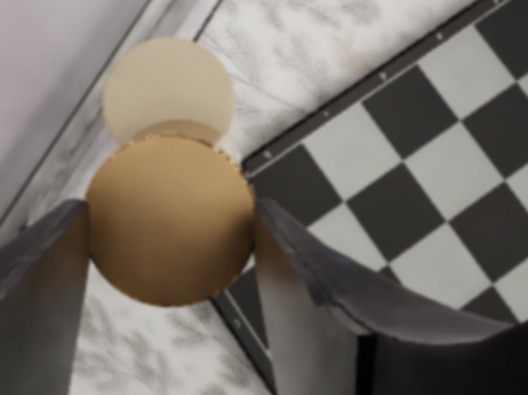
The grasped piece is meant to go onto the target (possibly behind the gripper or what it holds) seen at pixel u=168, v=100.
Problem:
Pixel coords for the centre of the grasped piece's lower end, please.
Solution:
(179, 189)
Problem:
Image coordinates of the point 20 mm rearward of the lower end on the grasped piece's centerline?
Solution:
(174, 205)
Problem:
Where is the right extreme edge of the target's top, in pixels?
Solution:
(235, 100)
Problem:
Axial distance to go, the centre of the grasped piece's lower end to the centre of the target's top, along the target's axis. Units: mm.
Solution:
Can't tell exactly from nearly end-on: roughly 0 to 16 mm. A side view would settle it.
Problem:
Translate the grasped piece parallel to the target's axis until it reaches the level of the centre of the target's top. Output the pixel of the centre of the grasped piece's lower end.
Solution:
(180, 190)
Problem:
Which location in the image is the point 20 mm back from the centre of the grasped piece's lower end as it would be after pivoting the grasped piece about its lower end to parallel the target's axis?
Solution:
(176, 188)
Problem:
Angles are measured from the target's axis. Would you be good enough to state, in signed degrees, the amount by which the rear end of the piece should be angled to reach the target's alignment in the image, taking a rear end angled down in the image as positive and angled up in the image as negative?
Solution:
-14°
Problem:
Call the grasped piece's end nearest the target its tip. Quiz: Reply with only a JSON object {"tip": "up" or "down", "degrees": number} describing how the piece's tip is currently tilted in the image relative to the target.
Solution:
{"tip": "up", "degrees": 14}
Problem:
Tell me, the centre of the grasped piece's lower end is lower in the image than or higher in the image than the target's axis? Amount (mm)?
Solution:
28.9 mm lower
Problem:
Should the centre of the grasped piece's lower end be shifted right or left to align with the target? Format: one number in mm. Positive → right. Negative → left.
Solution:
-4.1
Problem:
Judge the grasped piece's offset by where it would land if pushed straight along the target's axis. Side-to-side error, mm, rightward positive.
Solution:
4.1 mm
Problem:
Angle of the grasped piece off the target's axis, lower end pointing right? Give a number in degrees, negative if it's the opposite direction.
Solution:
1
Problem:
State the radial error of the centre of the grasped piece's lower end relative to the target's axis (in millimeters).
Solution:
29.2
